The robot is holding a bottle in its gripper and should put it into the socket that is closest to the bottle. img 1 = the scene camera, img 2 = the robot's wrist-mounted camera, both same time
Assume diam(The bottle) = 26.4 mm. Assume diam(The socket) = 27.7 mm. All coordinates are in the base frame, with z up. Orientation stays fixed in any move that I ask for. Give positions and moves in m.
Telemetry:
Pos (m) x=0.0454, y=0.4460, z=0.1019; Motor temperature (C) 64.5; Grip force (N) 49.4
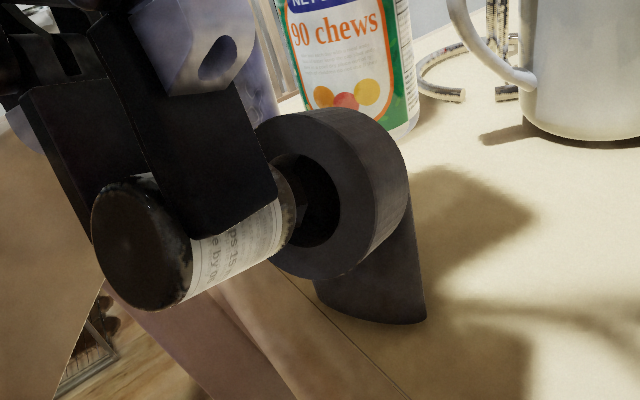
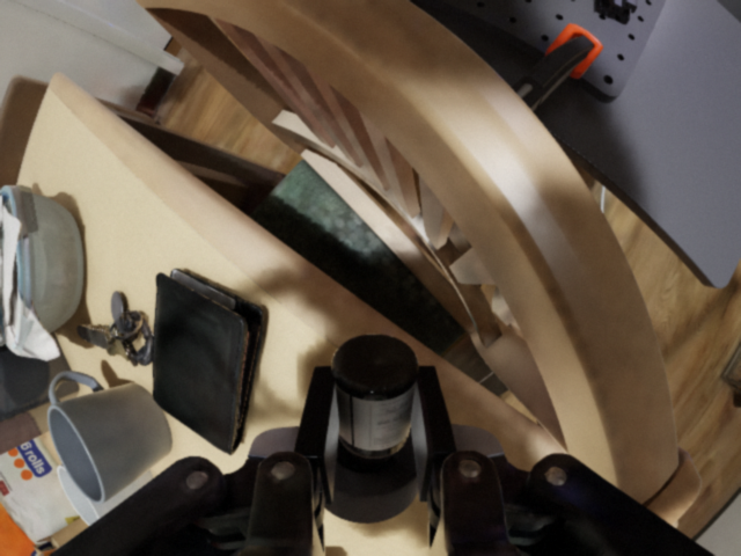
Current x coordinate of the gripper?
0.0454 m
